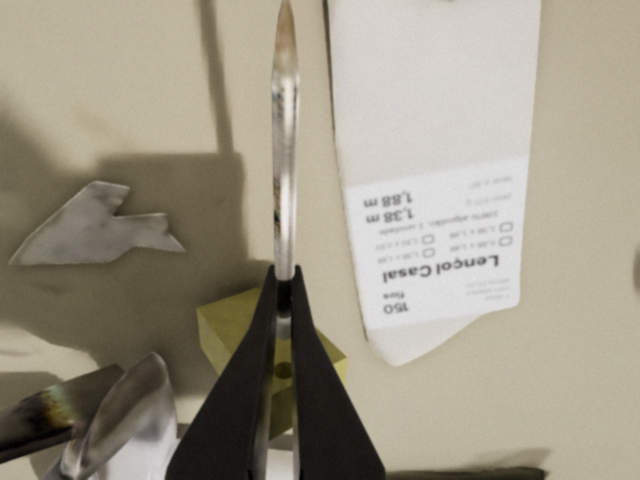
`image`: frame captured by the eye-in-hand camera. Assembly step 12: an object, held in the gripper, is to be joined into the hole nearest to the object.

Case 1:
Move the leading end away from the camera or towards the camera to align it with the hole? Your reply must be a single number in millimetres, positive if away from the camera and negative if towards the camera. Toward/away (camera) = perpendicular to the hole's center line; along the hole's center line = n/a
+1
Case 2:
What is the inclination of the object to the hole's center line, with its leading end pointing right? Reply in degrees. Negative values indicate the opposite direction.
+0.5
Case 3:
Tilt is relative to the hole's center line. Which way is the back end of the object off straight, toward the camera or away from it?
Toward the camera, by 13.3°.
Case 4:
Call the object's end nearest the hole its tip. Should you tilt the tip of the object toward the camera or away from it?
toward
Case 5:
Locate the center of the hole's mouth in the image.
[284, 370]
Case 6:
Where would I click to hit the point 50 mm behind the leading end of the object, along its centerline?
[284, 245]
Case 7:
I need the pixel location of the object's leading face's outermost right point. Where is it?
[292, 333]
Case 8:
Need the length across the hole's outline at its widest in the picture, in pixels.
23 px
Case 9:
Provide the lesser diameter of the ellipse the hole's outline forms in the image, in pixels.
17 px
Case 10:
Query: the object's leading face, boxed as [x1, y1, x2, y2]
[275, 326, 292, 340]
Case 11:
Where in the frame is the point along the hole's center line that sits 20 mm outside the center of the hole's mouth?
[285, 335]
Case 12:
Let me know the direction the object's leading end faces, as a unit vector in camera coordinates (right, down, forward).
[-0.06, 0.74, 0.67]
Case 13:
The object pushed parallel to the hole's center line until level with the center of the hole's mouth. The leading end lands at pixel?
[283, 371]
